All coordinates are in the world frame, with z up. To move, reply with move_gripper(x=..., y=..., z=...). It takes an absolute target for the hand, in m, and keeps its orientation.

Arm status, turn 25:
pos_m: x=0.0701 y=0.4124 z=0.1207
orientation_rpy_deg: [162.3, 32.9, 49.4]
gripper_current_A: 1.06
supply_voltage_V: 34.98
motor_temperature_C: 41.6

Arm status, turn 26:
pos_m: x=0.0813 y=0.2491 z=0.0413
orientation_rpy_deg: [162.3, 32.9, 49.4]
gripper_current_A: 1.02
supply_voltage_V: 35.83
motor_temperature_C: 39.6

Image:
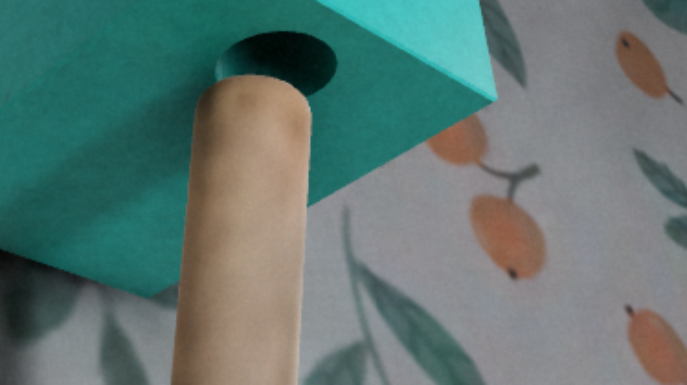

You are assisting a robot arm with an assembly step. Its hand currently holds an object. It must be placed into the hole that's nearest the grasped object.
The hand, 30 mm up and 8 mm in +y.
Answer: move_gripper(x=0.0813, y=0.2571, z=0.0713)

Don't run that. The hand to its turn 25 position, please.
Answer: move_gripper(x=0.0701, y=0.4124, z=0.1207)

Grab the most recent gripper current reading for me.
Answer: 1.02 A
